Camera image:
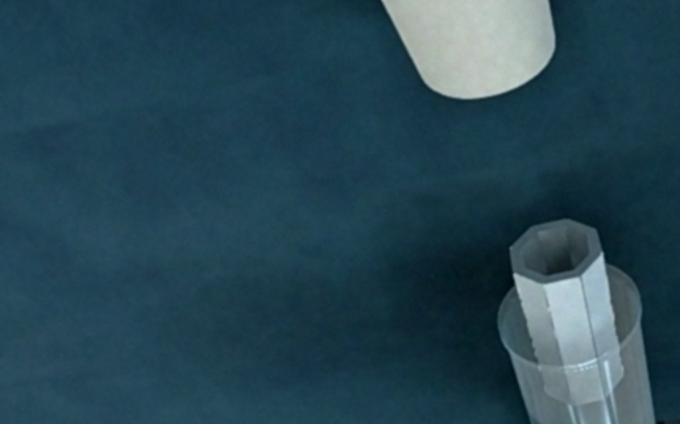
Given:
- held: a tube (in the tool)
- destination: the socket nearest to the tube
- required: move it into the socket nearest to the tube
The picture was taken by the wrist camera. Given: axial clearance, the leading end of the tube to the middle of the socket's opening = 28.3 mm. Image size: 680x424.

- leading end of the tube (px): (555, 250)
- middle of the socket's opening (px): (489, 58)
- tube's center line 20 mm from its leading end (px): (578, 352)
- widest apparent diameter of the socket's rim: 121 px
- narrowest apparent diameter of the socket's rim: 66 px
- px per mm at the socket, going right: 9.4
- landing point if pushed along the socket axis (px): (495, 71)
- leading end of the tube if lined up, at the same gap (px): (550, 236)

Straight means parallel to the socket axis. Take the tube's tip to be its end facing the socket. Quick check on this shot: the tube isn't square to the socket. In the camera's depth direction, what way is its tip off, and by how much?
Away from the camera, 4°

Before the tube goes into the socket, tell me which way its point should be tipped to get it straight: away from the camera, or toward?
Toward

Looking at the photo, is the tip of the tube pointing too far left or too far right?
It's pointing too far right.

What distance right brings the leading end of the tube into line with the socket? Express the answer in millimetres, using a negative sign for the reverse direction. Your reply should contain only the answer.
-0.1

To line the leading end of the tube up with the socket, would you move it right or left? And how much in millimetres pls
0.1 mm left

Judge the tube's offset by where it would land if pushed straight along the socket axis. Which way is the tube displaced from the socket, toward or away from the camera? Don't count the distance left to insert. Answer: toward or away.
toward

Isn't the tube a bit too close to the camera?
Yes
